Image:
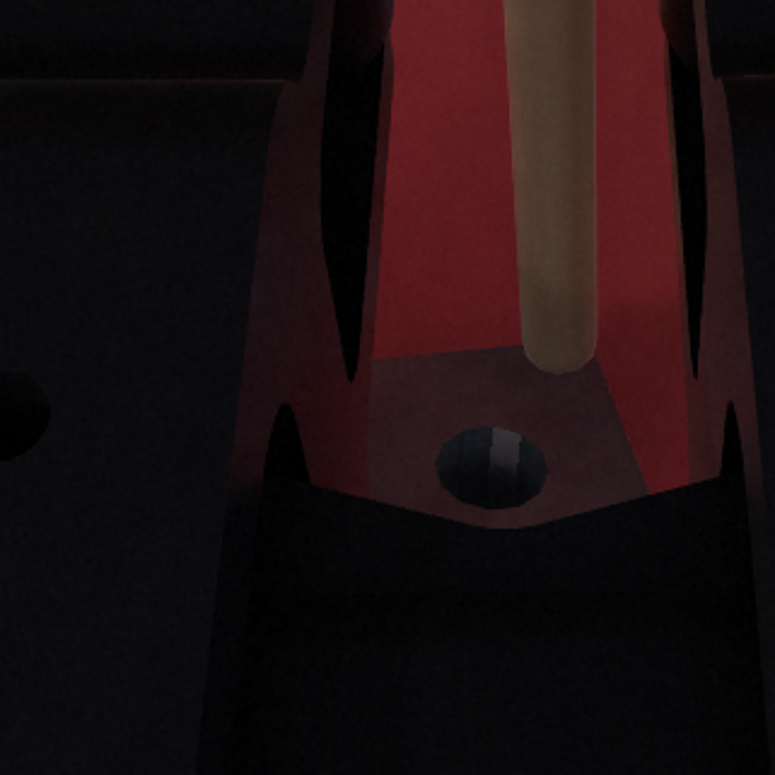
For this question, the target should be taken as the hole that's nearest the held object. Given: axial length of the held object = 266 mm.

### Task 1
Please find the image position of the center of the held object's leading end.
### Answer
(559, 342)
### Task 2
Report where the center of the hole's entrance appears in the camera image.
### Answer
(491, 467)
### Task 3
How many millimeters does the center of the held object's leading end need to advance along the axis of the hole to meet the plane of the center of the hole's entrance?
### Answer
8.7 mm
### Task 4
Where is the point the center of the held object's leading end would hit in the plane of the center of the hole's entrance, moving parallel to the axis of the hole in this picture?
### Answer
(550, 414)
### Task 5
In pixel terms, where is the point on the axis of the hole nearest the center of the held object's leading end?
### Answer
(499, 394)
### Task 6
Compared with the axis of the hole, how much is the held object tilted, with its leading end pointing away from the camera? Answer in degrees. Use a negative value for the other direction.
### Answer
20
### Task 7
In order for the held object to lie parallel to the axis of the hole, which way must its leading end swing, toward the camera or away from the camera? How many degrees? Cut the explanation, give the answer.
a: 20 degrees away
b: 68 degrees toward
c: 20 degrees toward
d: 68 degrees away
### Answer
c
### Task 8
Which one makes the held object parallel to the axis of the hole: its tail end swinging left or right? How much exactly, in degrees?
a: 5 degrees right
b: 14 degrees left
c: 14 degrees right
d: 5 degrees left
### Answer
a
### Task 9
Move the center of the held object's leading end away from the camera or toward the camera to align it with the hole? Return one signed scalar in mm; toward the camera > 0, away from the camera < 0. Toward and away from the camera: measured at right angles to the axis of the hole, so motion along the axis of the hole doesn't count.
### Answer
7.6
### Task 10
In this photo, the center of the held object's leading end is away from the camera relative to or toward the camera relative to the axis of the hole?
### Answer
Away
